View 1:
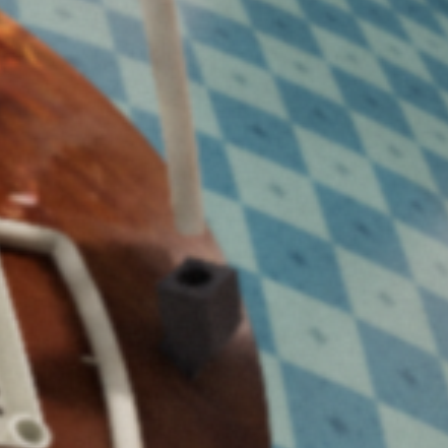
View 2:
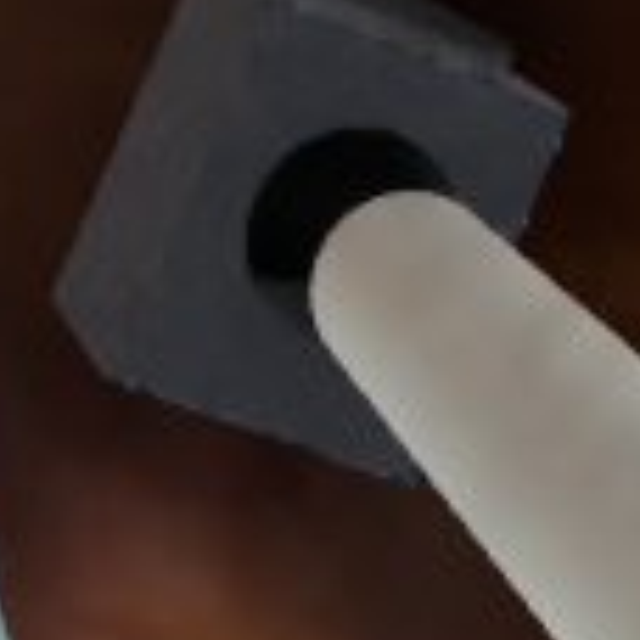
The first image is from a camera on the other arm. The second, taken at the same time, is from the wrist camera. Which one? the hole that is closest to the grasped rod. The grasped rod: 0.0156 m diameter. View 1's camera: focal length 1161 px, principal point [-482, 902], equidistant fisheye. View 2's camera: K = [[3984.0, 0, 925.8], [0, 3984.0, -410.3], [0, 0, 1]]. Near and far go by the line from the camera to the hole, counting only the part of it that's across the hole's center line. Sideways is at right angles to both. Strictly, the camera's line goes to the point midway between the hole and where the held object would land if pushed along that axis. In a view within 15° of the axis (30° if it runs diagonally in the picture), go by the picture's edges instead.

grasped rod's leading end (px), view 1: [190, 227]
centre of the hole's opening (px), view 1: [194, 277]
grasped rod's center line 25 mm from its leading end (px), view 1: [185, 185]
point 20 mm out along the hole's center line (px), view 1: [189, 243]
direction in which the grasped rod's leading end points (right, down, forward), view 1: [0.44, 0.46, 0.77]
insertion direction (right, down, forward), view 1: [0.46, 0.53, 0.71]
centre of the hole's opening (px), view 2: [353, 235]
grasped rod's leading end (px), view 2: [407, 287]
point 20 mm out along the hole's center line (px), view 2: [405, 285]
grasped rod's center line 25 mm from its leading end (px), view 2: [460, 342]
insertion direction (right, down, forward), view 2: [-0.35, -0.06, 0.93]
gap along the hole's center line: 30 mm
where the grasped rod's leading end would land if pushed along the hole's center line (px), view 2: [328, 210]
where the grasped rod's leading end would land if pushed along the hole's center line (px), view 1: [198, 279]

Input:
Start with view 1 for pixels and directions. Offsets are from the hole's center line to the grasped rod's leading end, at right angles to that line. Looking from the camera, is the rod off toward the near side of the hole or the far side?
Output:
Near side

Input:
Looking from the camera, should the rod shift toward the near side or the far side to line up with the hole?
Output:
Far side

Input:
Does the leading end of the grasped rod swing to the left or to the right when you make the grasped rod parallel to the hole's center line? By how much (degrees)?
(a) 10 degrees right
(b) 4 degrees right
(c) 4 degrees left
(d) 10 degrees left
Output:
b

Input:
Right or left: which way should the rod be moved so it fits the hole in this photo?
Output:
left

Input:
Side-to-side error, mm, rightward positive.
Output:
2 mm

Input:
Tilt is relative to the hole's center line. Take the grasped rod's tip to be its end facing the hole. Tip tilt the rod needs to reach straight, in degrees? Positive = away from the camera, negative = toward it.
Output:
-4°

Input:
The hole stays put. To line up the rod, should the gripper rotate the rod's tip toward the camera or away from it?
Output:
Rotate the tip 4° toward the camera.

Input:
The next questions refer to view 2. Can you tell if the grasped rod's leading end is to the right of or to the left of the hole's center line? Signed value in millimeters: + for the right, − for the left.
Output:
-2

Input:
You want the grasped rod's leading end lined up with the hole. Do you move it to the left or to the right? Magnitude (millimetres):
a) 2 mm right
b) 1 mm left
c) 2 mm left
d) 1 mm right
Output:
a
